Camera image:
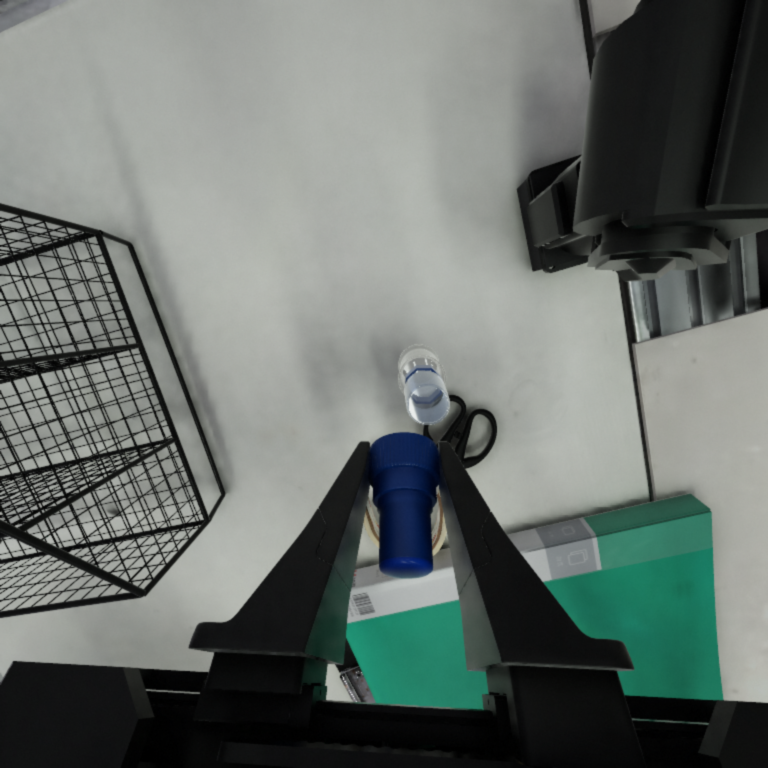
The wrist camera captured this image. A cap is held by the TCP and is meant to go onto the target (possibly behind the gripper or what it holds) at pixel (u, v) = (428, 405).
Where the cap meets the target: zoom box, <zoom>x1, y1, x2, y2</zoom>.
<zoom>210, 280, 530, 600</zoom>
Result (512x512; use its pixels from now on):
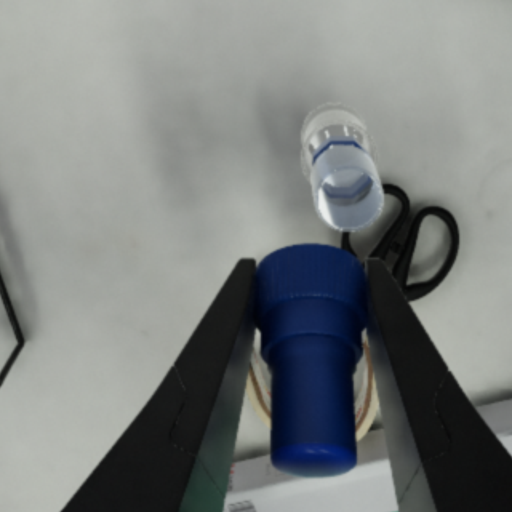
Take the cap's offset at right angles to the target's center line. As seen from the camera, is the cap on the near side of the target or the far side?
far
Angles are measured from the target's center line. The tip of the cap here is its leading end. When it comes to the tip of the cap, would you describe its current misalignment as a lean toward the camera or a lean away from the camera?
Toward
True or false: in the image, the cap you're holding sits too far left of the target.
True
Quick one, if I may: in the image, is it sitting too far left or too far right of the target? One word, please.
left
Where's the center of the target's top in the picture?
(349,200)
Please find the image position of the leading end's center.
(309,274)
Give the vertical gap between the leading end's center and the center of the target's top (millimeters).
24.9
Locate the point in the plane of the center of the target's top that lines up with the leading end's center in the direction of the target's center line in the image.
(309,240)
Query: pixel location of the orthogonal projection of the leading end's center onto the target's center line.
(355,228)
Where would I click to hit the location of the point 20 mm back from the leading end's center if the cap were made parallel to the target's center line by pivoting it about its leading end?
(309,311)
